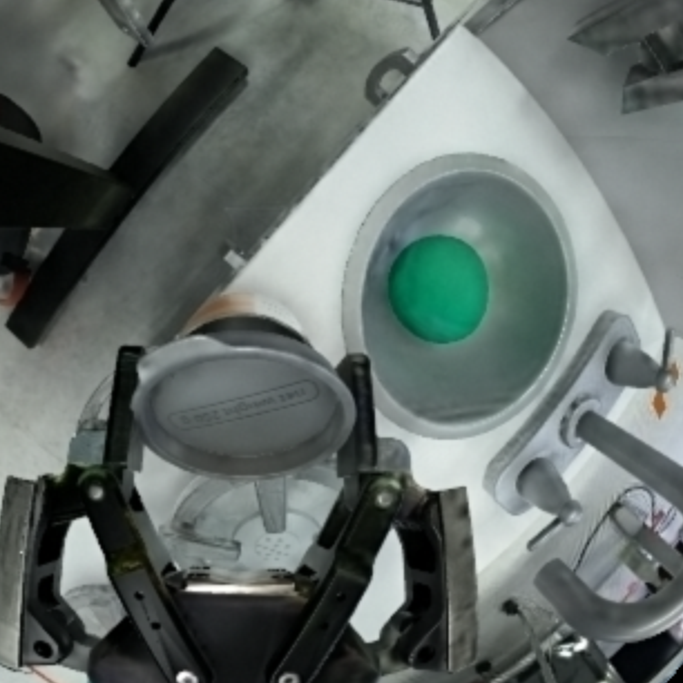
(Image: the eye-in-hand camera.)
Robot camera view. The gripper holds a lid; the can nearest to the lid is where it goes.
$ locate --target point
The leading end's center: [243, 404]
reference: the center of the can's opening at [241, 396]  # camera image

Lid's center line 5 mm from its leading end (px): [242, 417]
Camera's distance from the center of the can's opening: 15.1 cm
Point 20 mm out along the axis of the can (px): [241, 419]
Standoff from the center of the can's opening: 26 mm
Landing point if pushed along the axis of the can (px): [243, 375]

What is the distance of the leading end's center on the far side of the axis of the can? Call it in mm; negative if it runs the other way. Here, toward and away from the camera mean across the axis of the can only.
-8

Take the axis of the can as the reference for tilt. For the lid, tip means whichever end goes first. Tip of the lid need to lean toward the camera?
No

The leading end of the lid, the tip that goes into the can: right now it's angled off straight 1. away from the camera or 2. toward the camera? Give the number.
2
